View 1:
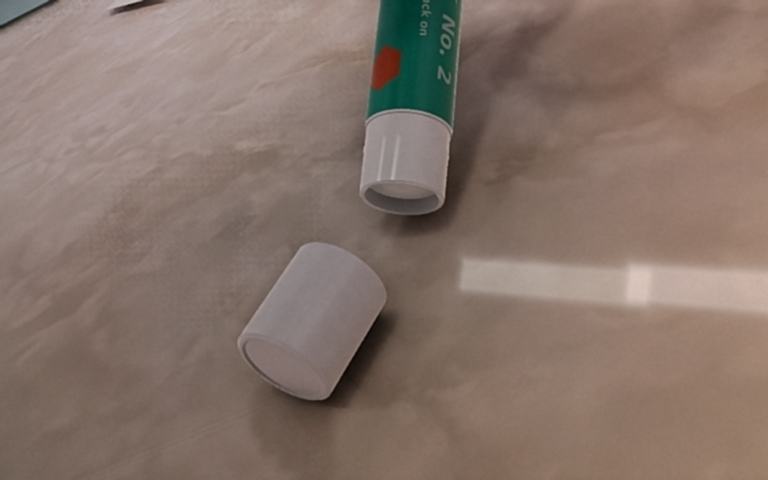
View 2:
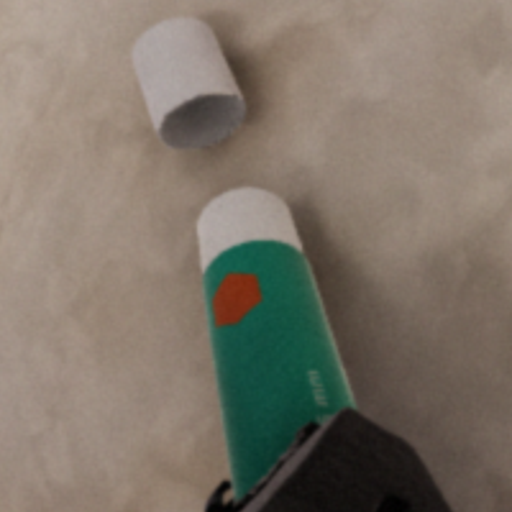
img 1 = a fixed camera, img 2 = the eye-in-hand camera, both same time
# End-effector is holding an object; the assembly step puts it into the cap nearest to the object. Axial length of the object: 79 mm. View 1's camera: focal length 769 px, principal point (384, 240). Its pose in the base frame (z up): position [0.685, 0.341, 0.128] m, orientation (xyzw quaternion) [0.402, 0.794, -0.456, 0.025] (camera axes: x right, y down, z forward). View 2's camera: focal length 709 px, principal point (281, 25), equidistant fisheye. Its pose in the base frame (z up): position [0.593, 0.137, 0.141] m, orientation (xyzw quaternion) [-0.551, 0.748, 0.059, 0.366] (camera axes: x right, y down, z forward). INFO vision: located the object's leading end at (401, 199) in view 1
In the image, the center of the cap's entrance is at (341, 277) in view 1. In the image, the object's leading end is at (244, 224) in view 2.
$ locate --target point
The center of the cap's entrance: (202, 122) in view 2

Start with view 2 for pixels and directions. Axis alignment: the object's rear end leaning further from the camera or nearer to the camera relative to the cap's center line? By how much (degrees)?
26.0 degrees nearer
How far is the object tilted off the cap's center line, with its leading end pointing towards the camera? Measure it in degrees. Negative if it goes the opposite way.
-26.0
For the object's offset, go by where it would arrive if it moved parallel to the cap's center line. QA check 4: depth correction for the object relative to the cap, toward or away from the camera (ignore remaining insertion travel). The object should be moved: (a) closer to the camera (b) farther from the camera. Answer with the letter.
a
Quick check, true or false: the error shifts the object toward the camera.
False
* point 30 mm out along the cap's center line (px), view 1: (407, 174)
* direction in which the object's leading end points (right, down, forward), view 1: [-0.10, 0.94, -0.34]
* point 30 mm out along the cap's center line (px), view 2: (253, 248)
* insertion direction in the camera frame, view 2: [-0.37, -0.70, 0.61]
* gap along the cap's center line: 23.8 mm
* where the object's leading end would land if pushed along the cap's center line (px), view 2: (204, 126)
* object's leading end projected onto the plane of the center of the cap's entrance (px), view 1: (348, 283)
